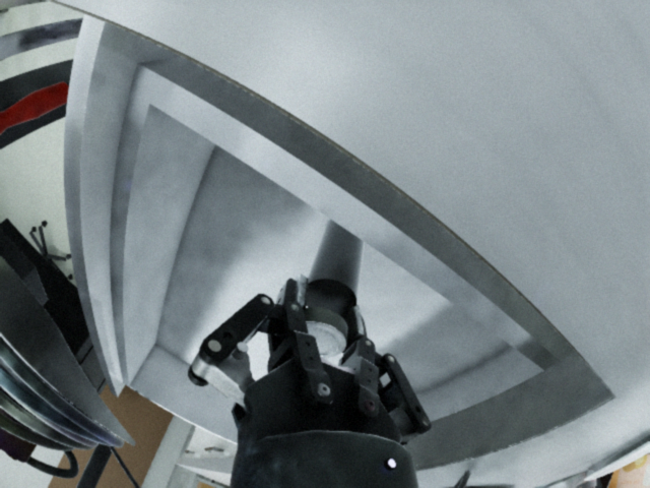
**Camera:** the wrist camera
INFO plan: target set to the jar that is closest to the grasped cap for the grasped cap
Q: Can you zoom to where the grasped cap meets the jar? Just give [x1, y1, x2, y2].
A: [280, 260, 410, 390]
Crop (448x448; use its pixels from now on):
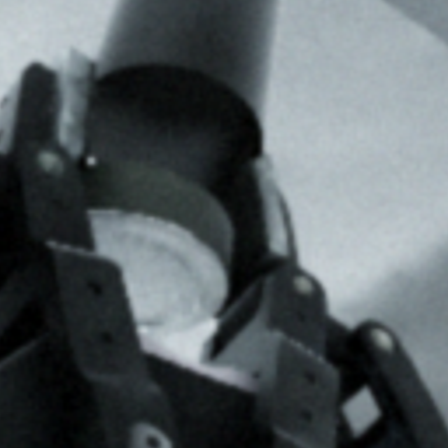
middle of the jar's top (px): [168, 135]
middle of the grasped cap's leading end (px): [129, 229]
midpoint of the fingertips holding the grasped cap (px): [146, 123]
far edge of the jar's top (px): [153, 194]
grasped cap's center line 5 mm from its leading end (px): [126, 249]
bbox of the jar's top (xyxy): [74, 64, 263, 197]
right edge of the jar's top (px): [262, 157]
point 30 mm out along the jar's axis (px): [140, 248]
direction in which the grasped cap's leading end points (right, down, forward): [0.12, -0.58, 0.80]
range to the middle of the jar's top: 20.9 cm
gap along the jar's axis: 23.4 mm
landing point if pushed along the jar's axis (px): [151, 144]

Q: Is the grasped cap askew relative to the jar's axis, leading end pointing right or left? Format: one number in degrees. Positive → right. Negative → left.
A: -3.8

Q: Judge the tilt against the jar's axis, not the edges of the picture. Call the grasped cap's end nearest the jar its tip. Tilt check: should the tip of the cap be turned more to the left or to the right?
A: right

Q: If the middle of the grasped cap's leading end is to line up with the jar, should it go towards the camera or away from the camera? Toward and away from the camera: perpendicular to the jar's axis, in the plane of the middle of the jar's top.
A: towards

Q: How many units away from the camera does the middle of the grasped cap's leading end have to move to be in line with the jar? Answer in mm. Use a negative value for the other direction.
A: -3.9

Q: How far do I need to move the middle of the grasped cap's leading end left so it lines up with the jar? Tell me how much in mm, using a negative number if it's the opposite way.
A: -3.0
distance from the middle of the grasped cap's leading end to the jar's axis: 4.9 mm
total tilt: 3.8 deg
